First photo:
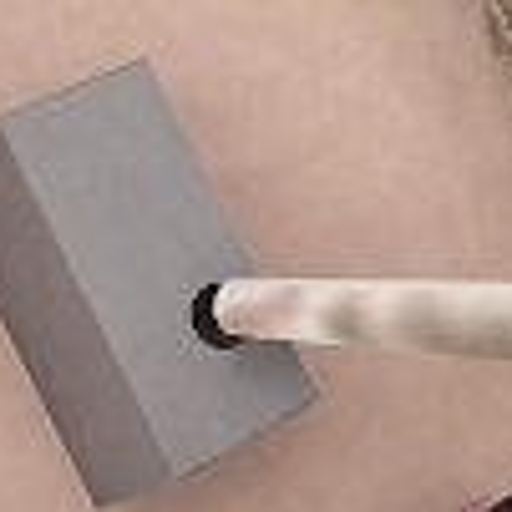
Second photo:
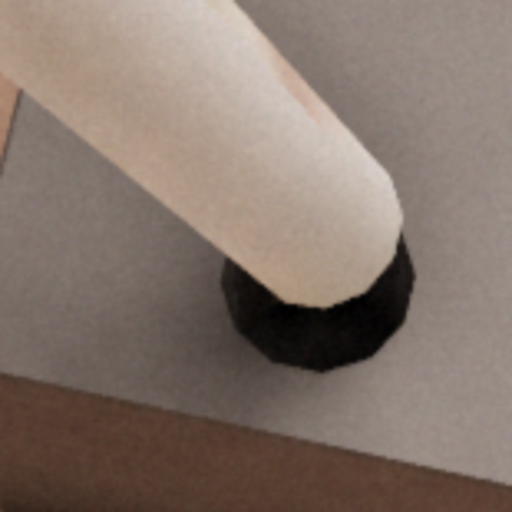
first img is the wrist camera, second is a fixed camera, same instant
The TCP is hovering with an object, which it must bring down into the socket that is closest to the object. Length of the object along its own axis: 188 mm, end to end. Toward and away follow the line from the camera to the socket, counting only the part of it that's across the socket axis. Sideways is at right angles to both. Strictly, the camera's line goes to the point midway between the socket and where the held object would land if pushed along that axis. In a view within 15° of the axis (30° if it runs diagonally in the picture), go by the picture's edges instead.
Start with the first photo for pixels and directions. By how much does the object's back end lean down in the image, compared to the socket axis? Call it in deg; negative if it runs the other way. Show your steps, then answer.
Leading end at [238, 306]
50 mm back along its center line: [476, 320]
If it were straight, that would be at [408, 218]
The difference has a component of 122.5 px down in the image
At about 7.96 px/mm, that's 122.5 / 7.96 = 15.4 mm
Its back end leans asin(15.4 / 50) = 18° that way, so its leading end points up in the image
Answer: 18
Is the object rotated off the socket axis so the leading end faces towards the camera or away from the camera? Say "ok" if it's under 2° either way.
towards
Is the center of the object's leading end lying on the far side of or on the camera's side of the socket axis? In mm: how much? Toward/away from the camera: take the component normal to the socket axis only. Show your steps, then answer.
The first photo: leading end at [238, 306], socket at [221, 316]
The second photo: leading end at [322, 227], socket at [317, 278]
Let g be the gap along the axis, d the offset away from the first photo's camera, and s the offset downward in the first photo
s ≈ -0.2 mm
In the first photo it looks 2.8 mm out along the axis: 0.47 g + 0.88 d = 2.8
In the second photo it looks 2.6 mm out along the axis: 0.31 g - 0.92 d + 0.23 s = 2.6
Solving: g = 7.0 mm, d = -0.5 mm
Answer: camera's side, 0.5 mm
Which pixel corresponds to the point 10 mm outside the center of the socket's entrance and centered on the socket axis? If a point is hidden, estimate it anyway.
[250, 301]
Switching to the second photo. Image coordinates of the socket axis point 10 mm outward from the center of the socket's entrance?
[317, 215]
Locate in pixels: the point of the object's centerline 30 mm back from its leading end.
[99, 14]
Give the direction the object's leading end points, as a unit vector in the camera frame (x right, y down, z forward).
[0.30, 0.16, 0.94]
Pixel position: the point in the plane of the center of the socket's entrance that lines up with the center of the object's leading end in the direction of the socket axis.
[323, 270]
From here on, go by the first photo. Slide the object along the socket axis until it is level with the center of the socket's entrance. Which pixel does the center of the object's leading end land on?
[218, 316]
